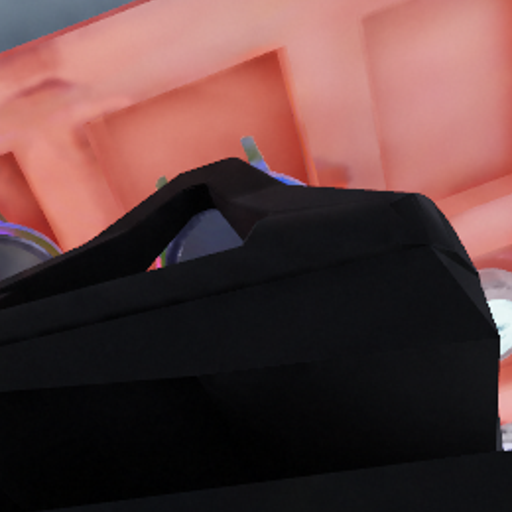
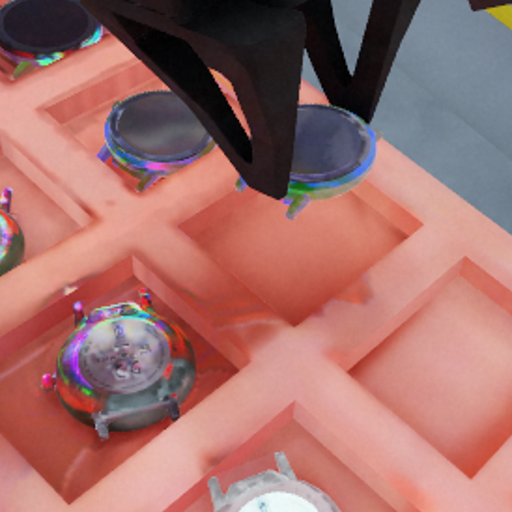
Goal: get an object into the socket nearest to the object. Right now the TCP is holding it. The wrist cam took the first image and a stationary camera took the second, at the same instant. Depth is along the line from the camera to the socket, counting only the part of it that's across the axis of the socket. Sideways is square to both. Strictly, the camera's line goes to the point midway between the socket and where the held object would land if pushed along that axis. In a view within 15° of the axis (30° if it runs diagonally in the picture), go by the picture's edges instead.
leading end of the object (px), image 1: (245, 243)
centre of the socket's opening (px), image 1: (219, 197)
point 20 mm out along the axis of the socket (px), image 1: (233, 224)
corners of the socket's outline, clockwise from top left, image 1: (78, 124), (287, 43), (337, 258), (166, 320)
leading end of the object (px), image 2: (311, 165)
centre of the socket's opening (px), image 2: (304, 225)
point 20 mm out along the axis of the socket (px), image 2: (308, 188)
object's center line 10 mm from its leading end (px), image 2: (310, 143)
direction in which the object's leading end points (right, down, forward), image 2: [-0.07, 0.69, 0.72]
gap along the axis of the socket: 31.8 mm
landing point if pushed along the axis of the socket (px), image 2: (305, 227)
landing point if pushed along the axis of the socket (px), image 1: (222, 198)
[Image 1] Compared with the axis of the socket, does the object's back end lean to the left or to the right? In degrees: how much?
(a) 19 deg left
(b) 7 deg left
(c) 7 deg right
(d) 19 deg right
b
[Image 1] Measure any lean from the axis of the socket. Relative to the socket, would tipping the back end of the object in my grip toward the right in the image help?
Yes
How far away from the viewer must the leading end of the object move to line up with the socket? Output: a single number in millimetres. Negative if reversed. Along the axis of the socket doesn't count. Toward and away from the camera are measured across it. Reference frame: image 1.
-0.5
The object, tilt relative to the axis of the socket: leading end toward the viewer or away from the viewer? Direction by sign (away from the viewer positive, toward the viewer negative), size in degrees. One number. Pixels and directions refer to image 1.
0
